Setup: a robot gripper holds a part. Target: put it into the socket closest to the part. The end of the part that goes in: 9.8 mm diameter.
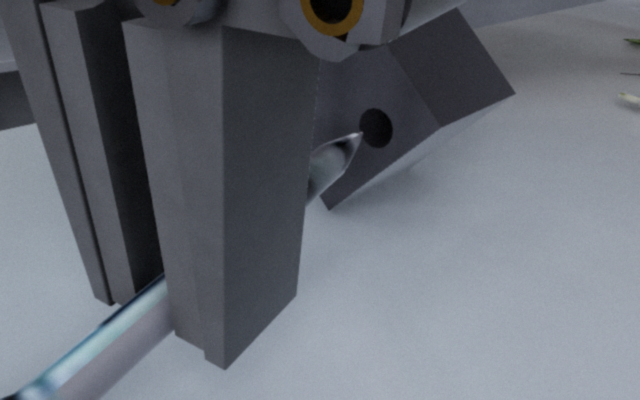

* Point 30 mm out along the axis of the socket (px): (310, 153)
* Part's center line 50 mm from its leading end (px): (260, 220)
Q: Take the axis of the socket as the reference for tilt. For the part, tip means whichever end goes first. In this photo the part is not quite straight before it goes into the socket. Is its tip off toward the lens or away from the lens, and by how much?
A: Away from the lens, 3.8°
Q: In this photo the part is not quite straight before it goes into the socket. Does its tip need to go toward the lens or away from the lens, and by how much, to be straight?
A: Toward the lens, 3.8°
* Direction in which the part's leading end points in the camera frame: [0.52, -0.49, 0.70]
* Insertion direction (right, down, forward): [0.65, -0.32, 0.69]
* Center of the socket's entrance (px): (375, 128)
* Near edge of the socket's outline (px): (391, 122)
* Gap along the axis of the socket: 7 mm
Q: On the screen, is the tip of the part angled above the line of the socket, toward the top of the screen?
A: Yes
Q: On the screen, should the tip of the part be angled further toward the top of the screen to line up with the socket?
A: No
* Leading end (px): (362, 133)
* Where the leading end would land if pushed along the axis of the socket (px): (376, 127)
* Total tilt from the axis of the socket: 12.4°
